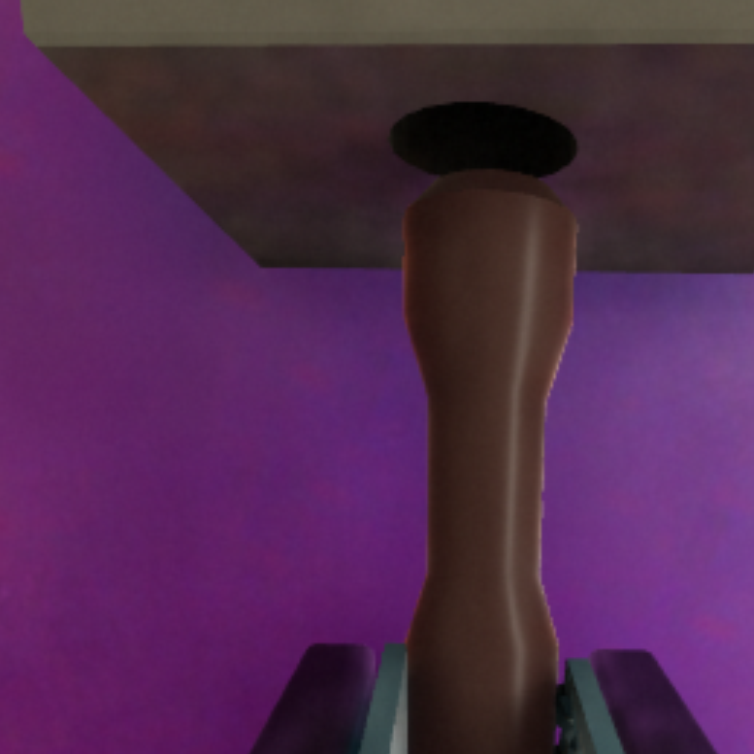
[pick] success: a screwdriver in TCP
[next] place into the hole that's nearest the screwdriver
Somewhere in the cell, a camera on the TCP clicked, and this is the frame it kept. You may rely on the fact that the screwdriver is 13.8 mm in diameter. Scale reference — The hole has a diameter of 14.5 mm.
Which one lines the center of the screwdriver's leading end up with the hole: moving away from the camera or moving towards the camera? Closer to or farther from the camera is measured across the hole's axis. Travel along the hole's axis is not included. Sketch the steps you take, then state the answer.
Leading end at (491, 193), hole at (483, 146)
Gap along the axis ≈ 2.6 mm
Pushed straight in, it lands at (492, 156)
Its miss has a component of 9.5 px away from the camera
Scale that way ≈ 5.38 px/mm
Offset = 9.5 / 5.38 = 1.8 mm
So: towards
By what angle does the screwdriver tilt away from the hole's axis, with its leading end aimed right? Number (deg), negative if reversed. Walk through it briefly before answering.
Leading end at (491, 193)
30 mm back along its center line: (483, 586)
If it were straight, that would be at (480, 586)
The difference has a component of 3.1 px right
At about 11.3 px/mm, that's 3.1 / 11.3 = 0.3 mm
Its rear end leans asin(0.3 / 30) = 1° that way, so its leading end points left
So: -1
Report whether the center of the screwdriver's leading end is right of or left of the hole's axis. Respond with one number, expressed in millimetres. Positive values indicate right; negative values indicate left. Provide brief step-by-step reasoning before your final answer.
Leading end at (491, 193), hole at (483, 146)
Gap along the axis ≈ 2.6 mm
Pushed straight in, it lands at (492, 156)
Its miss has a component of 9.0 px right
Scale that way ≈ 12.79 px/mm
Offset = 9.0 / 12.79 = 0.7 mm
So: 0.7
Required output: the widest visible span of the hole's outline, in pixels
190
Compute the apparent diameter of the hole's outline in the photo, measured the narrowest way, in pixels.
81
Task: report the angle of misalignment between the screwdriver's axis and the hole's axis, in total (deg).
1
